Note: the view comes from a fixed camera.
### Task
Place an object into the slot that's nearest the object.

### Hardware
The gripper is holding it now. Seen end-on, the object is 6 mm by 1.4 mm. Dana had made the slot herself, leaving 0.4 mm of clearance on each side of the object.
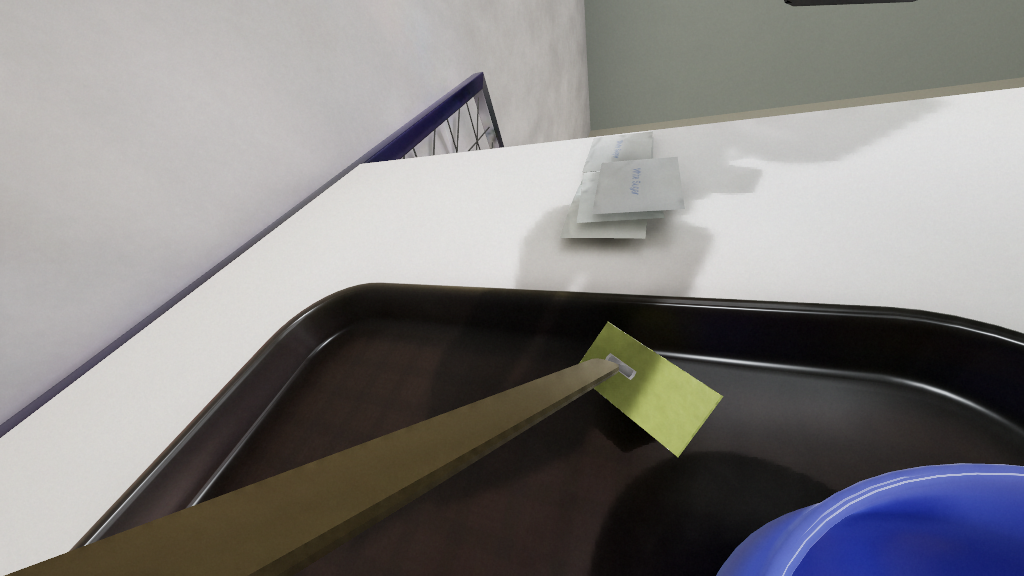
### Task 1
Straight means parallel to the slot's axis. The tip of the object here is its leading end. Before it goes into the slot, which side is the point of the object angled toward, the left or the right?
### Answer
It's angled toward the right.
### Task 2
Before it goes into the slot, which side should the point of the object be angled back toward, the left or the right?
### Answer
It should be angled back toward the left.
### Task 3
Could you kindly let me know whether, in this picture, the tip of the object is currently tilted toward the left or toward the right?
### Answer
The tip is tilted toward the right.
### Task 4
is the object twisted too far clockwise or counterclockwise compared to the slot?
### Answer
counterclockwise
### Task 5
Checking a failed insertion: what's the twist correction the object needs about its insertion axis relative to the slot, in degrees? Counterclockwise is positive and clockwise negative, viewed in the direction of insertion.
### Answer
-20.4°
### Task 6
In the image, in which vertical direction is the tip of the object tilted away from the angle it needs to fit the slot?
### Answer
Up
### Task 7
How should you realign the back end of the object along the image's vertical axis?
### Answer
Tilt it up
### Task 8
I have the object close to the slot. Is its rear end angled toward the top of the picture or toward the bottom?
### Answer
Bottom
